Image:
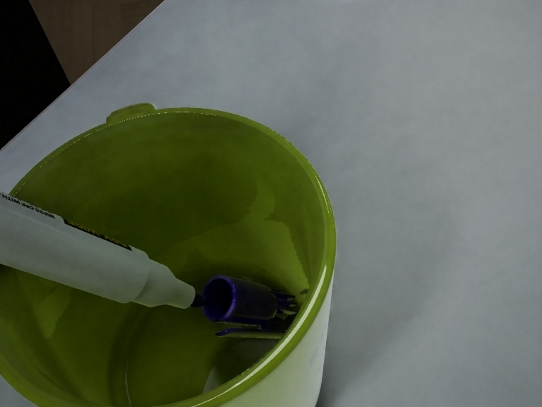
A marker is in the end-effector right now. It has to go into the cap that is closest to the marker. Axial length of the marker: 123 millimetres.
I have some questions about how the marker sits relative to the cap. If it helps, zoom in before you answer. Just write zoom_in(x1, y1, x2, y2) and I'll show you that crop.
zoom_in(130, 220, 290, 380)
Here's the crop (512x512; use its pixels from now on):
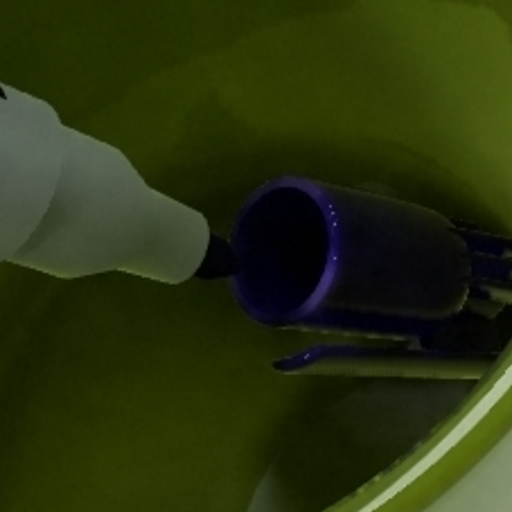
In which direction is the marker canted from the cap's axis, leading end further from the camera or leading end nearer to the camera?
nearer
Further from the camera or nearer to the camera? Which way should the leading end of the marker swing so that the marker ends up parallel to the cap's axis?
further
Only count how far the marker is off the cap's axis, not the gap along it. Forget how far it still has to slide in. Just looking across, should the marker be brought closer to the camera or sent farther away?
farther away
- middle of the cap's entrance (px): [279, 250]
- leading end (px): [237, 267]
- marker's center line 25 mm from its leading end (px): [37, 192]
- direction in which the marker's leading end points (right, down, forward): [0.61, 0.40, 0.68]
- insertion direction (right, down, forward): [0.58, 0.26, 0.77]
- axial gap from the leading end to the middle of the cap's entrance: 7.9 mm
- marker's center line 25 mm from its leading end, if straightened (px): [39, 237]
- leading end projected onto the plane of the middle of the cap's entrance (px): [290, 275]
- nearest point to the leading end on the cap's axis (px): [226, 241]
